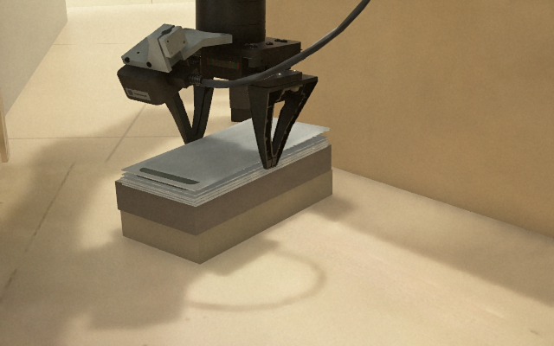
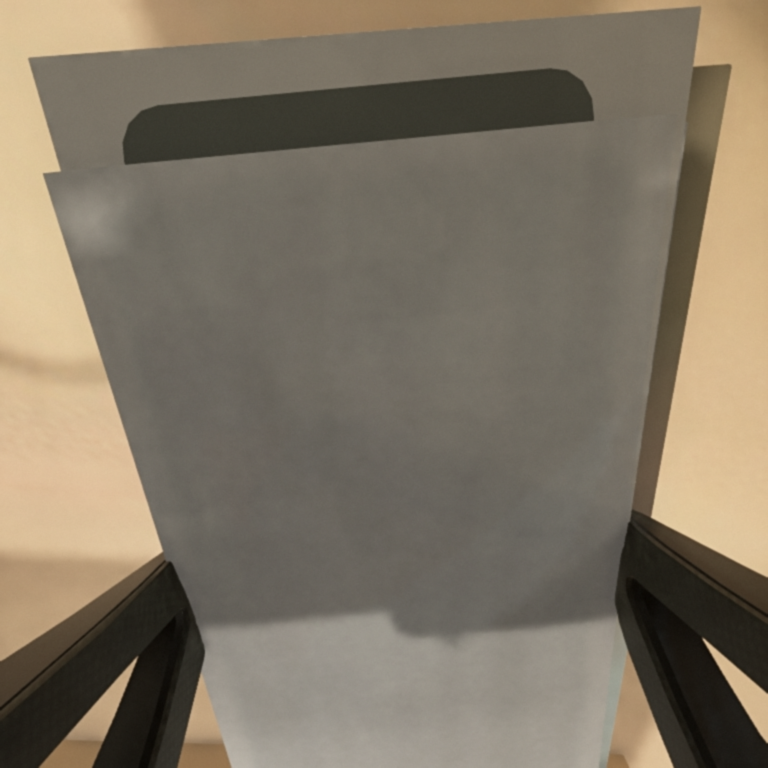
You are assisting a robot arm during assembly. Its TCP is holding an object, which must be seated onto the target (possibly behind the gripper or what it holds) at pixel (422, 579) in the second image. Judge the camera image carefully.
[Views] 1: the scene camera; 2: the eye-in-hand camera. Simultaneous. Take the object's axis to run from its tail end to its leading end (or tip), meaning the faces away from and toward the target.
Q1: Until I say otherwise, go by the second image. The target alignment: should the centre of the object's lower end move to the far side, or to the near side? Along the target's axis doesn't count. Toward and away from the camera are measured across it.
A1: Far side
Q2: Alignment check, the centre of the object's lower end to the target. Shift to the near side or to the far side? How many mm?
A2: Far side, 4 mm
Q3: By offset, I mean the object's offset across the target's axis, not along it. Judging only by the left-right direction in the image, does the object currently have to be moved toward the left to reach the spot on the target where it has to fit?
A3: No
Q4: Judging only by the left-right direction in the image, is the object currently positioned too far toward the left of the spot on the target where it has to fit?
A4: Yes
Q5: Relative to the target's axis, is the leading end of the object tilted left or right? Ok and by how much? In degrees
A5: 0°
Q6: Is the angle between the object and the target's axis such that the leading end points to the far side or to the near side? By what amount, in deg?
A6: Far side, 1°
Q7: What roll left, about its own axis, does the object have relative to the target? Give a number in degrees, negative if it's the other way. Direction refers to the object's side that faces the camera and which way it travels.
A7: 0
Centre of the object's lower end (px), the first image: [231, 149]
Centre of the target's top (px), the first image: [231, 152]
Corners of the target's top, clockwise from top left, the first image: [123, 171], [257, 121], [328, 136], [198, 192]
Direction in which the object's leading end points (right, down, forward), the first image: [0.04, 0.93, 0.36]
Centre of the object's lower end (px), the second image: [405, 584]
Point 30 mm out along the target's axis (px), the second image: [442, 733]
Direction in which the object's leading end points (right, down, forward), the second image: [-0.03, -0.37, 0.93]
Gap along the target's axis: 5 mm
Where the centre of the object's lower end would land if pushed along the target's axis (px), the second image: [403, 564]
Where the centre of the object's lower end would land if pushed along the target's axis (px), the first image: [231, 154]
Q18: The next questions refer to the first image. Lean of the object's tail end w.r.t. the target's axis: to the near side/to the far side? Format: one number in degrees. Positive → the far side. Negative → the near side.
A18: -1
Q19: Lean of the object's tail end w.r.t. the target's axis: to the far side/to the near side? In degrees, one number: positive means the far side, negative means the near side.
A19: -1
